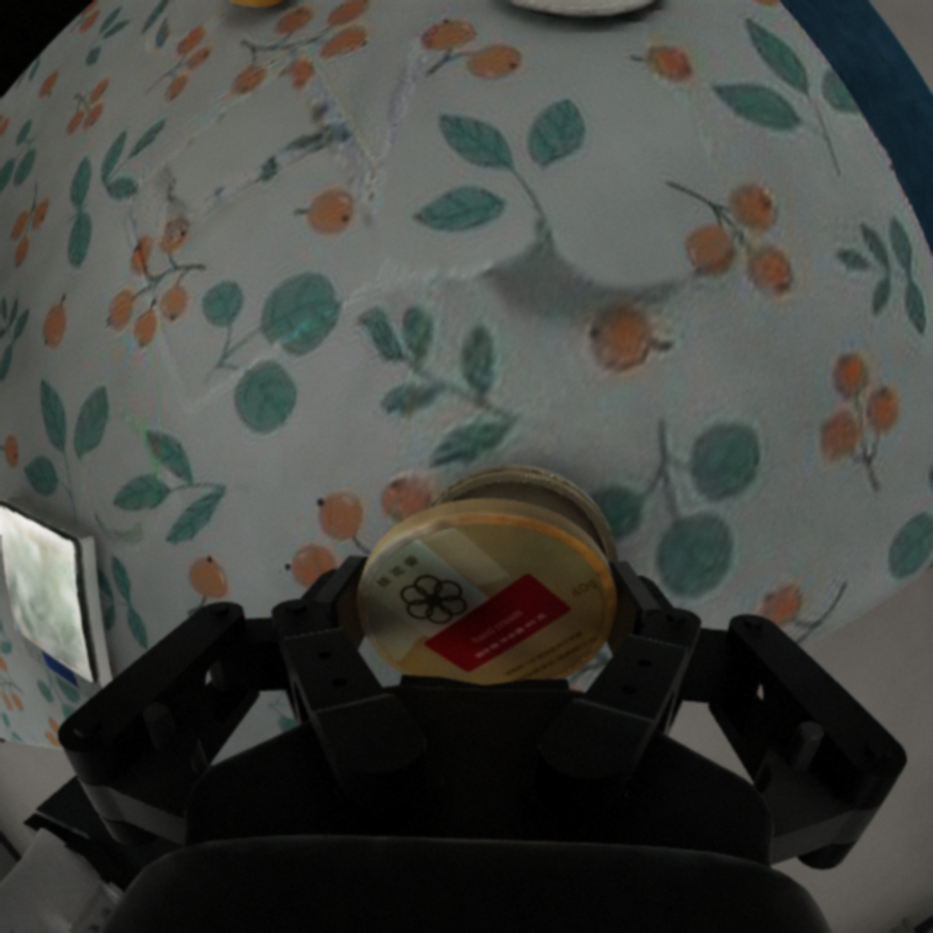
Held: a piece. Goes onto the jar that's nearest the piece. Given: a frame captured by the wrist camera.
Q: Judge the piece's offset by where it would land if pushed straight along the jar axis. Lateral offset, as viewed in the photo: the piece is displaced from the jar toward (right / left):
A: Left
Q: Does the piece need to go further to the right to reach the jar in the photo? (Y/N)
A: Y
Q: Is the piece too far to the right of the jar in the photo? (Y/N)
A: N
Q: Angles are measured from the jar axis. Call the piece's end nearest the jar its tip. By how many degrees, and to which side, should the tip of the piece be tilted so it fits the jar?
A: 6° to the right
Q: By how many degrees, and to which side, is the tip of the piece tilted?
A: 6° to the left
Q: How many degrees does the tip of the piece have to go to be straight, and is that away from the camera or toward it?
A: 19°, away from the camera
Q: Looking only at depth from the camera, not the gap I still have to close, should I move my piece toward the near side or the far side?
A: Toward the near side.
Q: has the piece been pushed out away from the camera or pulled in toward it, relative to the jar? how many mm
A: pushed out away from the camera, 1.3 mm
